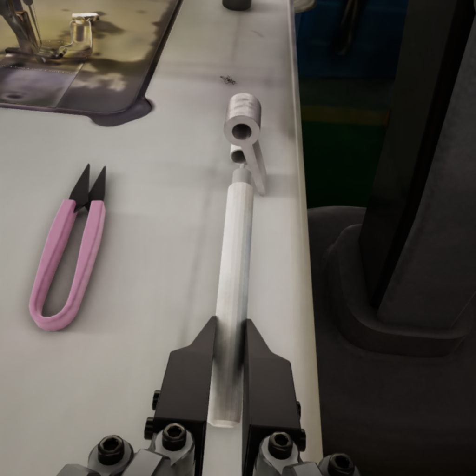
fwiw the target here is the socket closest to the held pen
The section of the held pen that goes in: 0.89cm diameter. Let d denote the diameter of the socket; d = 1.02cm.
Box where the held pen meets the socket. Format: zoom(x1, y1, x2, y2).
zoom(190, 120, 320, 250)
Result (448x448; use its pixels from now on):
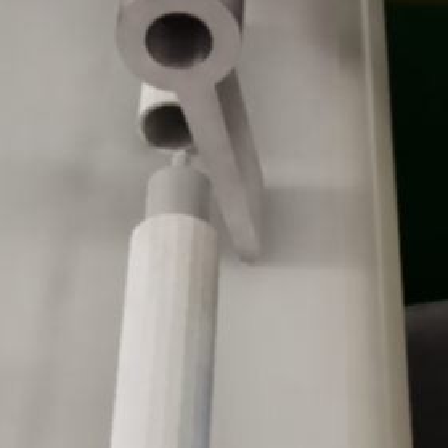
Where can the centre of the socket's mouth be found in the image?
(178, 41)
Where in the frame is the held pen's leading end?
(182, 153)
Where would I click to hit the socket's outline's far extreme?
(176, 69)
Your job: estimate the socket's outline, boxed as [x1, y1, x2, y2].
[145, 12, 212, 69]
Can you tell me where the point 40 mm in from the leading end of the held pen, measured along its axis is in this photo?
(164, 392)
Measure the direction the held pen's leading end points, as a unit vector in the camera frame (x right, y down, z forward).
[0.06, -0.85, 0.52]
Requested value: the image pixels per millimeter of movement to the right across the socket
6.6
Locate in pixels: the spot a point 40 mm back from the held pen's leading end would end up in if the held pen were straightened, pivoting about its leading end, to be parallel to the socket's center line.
(164, 362)
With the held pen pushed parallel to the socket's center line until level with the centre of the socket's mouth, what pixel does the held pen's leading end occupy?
(190, 54)
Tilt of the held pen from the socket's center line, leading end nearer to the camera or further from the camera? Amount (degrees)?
Nearer, 9°
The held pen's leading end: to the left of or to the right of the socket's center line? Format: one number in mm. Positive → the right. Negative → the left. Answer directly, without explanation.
2.0
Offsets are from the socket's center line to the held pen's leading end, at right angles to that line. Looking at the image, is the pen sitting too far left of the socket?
No
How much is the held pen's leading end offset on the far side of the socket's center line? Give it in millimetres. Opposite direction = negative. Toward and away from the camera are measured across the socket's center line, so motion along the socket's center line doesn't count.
2.0
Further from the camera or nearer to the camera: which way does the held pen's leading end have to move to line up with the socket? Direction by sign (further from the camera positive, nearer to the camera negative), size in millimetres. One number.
-2.0
